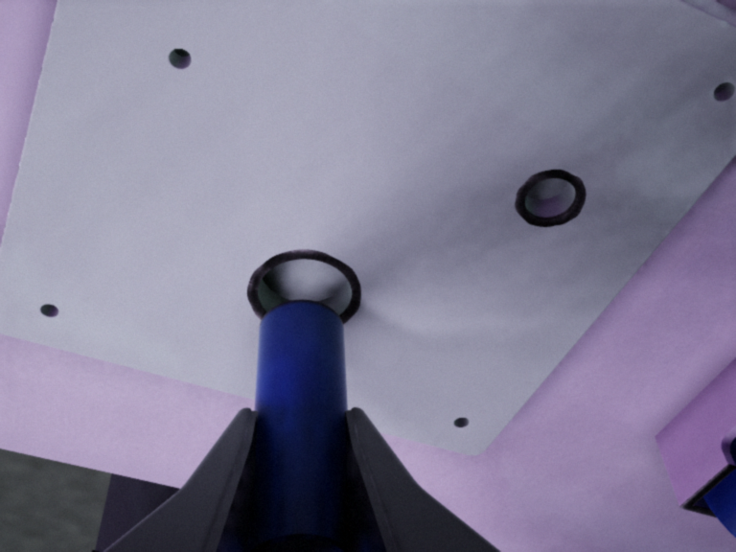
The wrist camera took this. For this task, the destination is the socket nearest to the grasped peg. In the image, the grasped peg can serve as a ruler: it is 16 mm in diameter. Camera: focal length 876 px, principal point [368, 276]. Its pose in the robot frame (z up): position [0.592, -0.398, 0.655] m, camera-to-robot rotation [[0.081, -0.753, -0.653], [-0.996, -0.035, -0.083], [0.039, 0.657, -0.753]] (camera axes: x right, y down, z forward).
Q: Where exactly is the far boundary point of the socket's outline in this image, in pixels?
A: [303, 328]

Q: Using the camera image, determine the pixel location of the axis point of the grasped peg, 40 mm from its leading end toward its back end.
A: [300, 509]

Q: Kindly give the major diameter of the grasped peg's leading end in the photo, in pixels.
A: 85 px

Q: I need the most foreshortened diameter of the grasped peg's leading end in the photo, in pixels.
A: 61 px

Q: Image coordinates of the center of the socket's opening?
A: [304, 295]

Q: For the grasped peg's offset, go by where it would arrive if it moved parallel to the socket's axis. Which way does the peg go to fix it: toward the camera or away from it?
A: Toward the camera, 2.9 mm.

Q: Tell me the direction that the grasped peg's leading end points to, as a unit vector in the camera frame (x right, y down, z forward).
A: [-0.05, -0.65, 0.76]

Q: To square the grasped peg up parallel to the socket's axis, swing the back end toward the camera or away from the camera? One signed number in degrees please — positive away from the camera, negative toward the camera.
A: 0

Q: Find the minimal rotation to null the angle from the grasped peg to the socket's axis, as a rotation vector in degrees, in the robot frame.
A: [-1, 0, 0]

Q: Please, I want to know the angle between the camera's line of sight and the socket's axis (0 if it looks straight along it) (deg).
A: 42°

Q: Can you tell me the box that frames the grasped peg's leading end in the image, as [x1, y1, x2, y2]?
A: [259, 297, 343, 358]

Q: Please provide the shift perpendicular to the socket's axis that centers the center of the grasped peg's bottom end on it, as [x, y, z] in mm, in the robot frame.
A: [2.9, -0.4, 0.0]

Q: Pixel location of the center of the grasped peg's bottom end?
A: [301, 329]

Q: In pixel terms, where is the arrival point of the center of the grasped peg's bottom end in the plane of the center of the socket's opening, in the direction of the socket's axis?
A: [302, 306]

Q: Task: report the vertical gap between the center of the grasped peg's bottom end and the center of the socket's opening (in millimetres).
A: 6.3 mm

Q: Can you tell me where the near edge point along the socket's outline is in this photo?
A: [305, 258]

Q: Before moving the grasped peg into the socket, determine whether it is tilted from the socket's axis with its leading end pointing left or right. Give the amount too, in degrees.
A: left, 1°
